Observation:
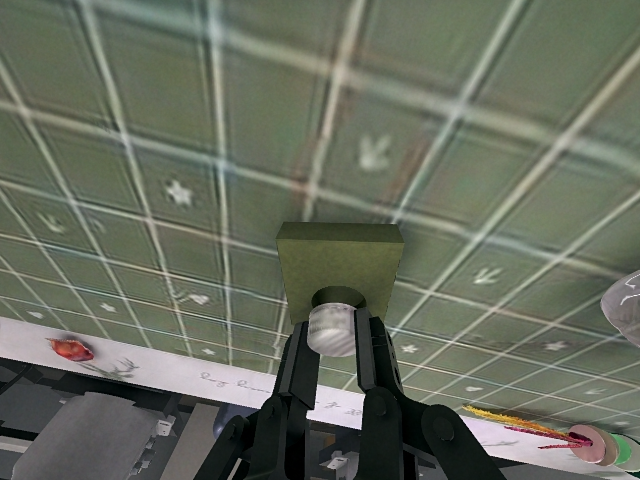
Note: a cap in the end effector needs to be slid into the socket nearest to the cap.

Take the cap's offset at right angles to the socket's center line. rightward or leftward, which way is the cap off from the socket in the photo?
leftward
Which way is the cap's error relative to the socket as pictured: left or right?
Left
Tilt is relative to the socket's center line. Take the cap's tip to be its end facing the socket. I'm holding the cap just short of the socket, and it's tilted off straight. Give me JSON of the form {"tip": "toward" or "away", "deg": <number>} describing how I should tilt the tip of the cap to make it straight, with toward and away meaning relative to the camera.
{"tip": "away", "deg": 3}
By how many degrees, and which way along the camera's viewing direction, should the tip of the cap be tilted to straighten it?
3° away from the camera
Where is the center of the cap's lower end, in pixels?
(335, 317)
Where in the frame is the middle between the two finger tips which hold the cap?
(336, 333)
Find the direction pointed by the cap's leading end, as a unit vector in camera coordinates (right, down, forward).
[0.06, -0.62, 0.78]
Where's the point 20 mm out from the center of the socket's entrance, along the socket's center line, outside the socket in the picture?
(337, 334)
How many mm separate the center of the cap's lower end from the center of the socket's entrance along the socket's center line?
10 mm
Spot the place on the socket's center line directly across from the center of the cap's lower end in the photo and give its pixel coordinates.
(338, 318)
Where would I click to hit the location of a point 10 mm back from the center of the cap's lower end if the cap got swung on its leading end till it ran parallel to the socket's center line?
(334, 333)
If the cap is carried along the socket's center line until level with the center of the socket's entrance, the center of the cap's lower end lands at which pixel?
(335, 304)
